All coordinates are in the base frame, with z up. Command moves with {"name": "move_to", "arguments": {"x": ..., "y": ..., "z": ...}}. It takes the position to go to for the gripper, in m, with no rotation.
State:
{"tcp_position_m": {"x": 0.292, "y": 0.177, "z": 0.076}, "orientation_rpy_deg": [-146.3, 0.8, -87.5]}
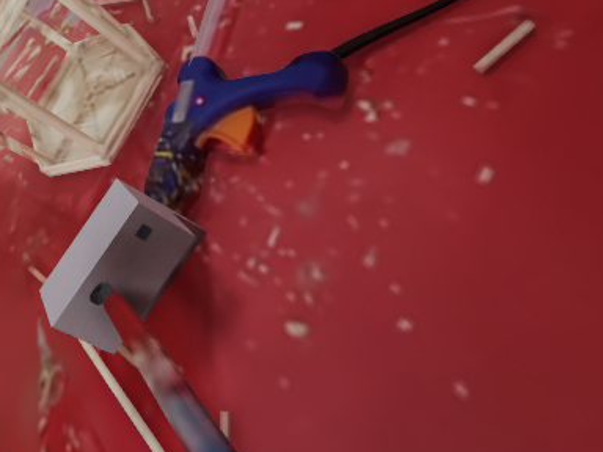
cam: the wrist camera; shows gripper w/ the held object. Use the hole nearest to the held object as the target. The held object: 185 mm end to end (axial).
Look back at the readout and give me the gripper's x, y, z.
{"x": 0.292, "y": 0.177, "z": 0.076}
